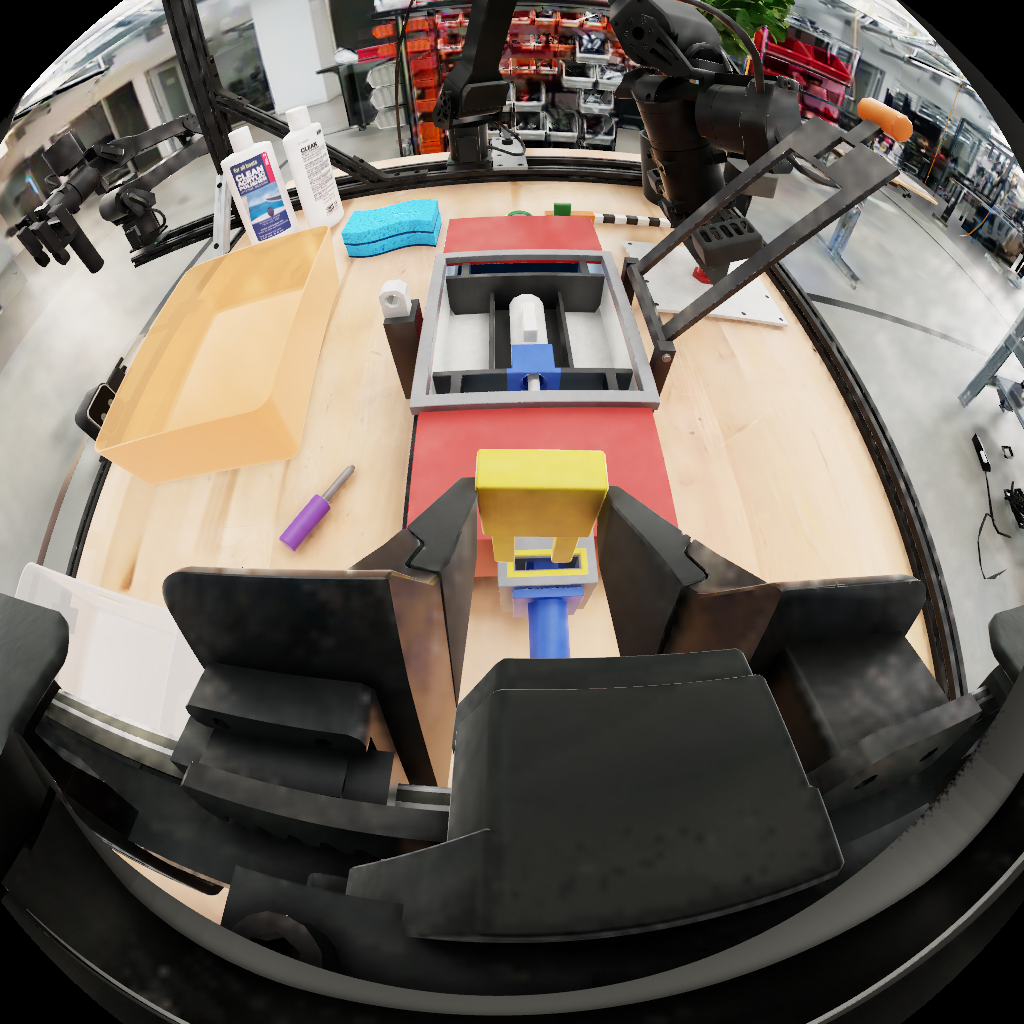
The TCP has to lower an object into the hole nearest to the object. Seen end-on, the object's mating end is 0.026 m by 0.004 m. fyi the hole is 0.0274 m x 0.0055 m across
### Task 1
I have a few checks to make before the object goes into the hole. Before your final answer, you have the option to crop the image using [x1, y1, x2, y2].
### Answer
[380, 390, 650, 660]
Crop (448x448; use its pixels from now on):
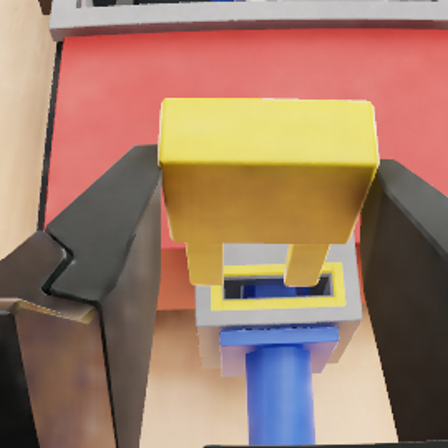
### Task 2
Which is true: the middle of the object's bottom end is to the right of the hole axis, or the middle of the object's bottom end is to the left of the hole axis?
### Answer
Left
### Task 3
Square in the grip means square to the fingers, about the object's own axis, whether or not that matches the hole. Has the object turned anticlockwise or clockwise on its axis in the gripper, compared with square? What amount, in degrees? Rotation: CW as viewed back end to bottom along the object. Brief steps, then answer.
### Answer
Across its bottom, its midline runs from (195, 282) to (311, 283)
Square in the fingers, that would run from (195, 282) to (311, 282)
So it's rolled about 0°
So: 0°
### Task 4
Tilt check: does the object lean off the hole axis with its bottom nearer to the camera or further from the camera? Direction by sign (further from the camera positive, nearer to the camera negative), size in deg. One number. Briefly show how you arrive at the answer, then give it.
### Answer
Bottom at (253, 282)
50 mm back along its center line: (265, 167)
If it were straight, that would be at (262, 166)
The difference has a component of 1.0 px nearer to the camera
At about 5.86 px/mm, that's 1.0 / 5.86 = 0.2 mm
Its back end leans asin(0.2 / 50) = 0° that way
So: 0
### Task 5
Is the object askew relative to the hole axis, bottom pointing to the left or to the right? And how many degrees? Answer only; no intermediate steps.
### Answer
0°
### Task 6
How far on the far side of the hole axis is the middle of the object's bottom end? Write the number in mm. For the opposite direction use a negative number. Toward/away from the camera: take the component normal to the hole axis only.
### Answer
-11.1
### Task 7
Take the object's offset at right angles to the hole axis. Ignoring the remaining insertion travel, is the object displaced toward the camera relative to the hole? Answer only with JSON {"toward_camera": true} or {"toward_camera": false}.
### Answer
{"toward_camera": true}
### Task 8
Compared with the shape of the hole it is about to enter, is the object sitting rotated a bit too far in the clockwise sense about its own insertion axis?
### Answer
Yes
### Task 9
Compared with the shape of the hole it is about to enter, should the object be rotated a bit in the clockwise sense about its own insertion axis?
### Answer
No
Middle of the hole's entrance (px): (277, 286)
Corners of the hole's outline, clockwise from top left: (221, 275), (332, 272), (334, 296), (222, 300)
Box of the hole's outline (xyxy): [221, 272, 334, 300]
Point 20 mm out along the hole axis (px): (282, 256)
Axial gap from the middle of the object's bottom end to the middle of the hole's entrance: 30.1 mm
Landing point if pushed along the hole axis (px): (249, 324)
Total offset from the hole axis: 12.5 mm
